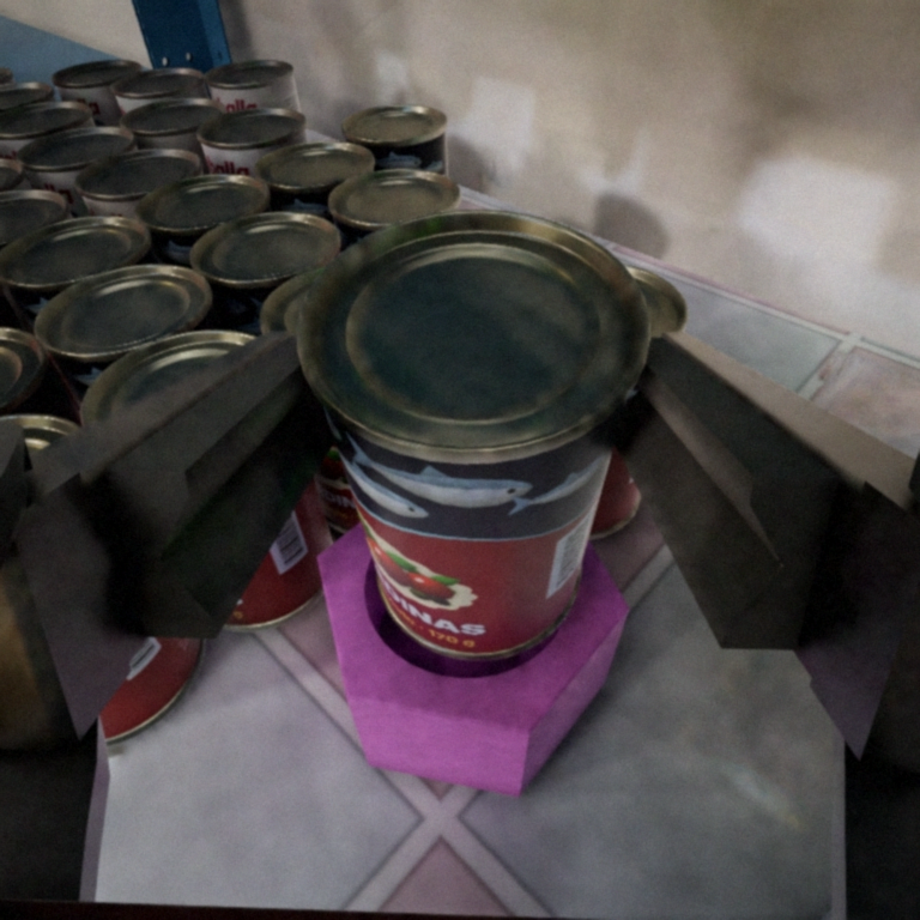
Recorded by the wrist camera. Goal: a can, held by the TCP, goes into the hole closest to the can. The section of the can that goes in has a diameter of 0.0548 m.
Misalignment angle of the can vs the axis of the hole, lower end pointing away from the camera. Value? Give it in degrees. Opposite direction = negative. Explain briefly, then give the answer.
If it were straight, the can would be seen about 36° from end-on
It's seen about 26° from end-on
Its top leans 36 - 26 = 10° toward the camera, so its lower end points away from the camera
=> 10
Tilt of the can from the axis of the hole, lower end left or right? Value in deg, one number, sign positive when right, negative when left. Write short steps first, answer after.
Lower end at [478, 560]
50 mm back along its center line: [475, 452]
If it were straight, that would be at [479, 422]
The difference has a component of 4.0 px left
At about 4.78 px/mm, that's 4.0 / 4.78 = 0.8 mm
Its top leans asin(0.8 / 50) = 1° that way, so its lower end points right
=> 1
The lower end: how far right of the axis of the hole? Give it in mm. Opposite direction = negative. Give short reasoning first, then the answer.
Lower end at [478, 560], hole at [467, 580]
Gap along the axis ≈ 9.4 mm
Pushed straight in, it lands at [477, 580]
Its miss has a component of 10.7 px right
Scale that way ≈ 3.56 px/mm
Offset = 10.7 / 3.56 = 3.0 mm
=> 3.0
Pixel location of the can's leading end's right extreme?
[580, 560]
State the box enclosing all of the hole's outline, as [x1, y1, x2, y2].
[364, 502, 570, 678]
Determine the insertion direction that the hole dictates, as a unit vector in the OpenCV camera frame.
[0.01, 0.70, 0.71]
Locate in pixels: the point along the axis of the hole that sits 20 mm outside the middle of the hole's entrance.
[466, 536]
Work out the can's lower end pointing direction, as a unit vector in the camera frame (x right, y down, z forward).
[0.03, 0.58, 0.82]
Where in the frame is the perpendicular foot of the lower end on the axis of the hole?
[466, 560]
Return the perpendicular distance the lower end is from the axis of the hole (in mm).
3.0
